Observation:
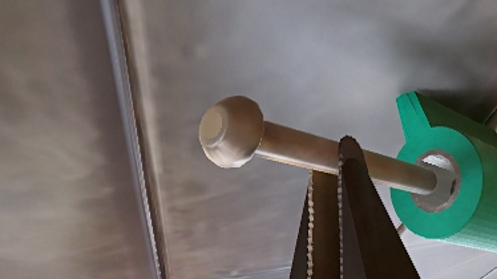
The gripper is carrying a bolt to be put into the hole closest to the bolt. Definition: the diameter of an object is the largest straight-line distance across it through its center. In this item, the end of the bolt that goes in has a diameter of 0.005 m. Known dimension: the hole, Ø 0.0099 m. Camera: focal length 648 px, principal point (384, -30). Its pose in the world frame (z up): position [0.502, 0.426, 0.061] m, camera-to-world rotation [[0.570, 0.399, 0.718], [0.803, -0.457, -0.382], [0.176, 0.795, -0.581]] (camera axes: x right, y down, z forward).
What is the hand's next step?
It's lined up and straight, so slide it straight in.

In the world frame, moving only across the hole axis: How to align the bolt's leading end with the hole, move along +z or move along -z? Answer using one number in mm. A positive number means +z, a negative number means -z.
-0.5

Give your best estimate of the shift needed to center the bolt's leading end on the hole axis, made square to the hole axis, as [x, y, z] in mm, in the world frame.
[0.0, 0.3, -0.5]

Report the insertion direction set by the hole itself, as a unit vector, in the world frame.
[1.00, 0.00, 0.00]
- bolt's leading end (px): (427, 181)
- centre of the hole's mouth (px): (434, 180)
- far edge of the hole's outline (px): (413, 174)
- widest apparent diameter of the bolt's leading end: 27 px
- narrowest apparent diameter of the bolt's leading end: 22 px
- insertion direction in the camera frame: [0.57, 0.40, 0.72]
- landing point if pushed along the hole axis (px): (433, 183)
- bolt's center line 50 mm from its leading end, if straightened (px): (236, 121)
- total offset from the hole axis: 0.6 mm
